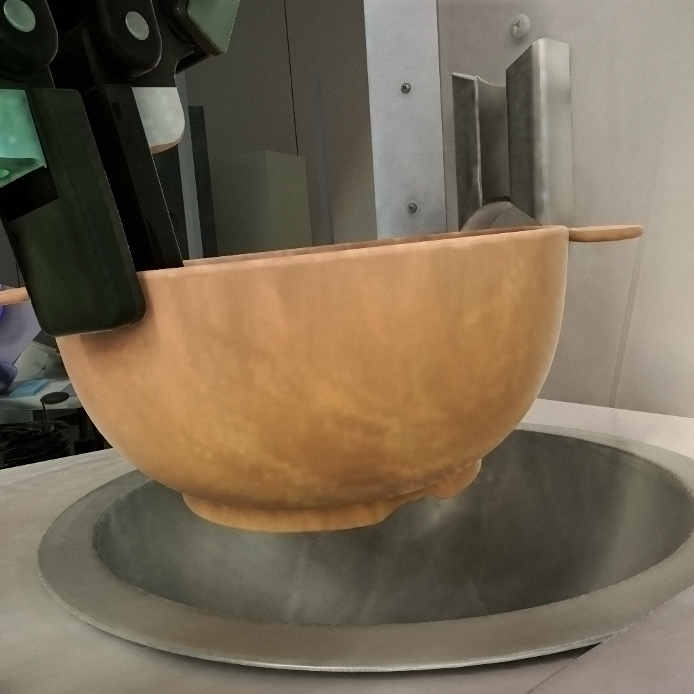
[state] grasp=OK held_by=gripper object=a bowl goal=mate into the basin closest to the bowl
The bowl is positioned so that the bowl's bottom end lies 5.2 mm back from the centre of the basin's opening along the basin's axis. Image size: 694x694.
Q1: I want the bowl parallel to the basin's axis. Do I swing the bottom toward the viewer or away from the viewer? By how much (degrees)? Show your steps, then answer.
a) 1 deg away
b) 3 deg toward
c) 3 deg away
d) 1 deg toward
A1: If it were straight, the bowl would be seen about 74° from end-on
It's seen about 71° from end-on
Its top leans 74 - 71 = 3° toward the viewer, so its bottom points away from the viewer
=> b

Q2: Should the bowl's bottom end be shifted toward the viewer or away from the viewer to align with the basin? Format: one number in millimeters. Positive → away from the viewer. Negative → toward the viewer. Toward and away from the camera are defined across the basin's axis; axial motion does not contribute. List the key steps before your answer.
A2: Bottom at [332, 471], basin at [388, 487]
Gap along the axis ≈ 5.2 mm
Pushed straight in, it lands at [334, 490]
Its miss has a component of 0.3 px toward the viewer
Scale that way ≈ 1.19 px/mm
Offset = 0.3 / 1.19 = 0.3 mm
=> 0.3

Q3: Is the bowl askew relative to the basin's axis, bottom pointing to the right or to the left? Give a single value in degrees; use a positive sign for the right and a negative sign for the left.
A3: 3

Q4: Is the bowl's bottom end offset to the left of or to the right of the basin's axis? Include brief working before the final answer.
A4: Bottom at [332, 471], basin at [388, 487]
Gap along the axis ≈ 5.2 mm
Pushed straight in, it lands at [334, 490]
Its miss has a component of 54.1 px to the left
Scale that way ≈ 3.88 px/mm
Offset = 54.1 / 3.88 = 13.9 mm
=> left
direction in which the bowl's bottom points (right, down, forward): [0.11, 0.98, 0.15]
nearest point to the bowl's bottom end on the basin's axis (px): [387, 467]
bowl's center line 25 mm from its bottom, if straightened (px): [326, 374]
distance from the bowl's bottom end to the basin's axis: 13.9 mm
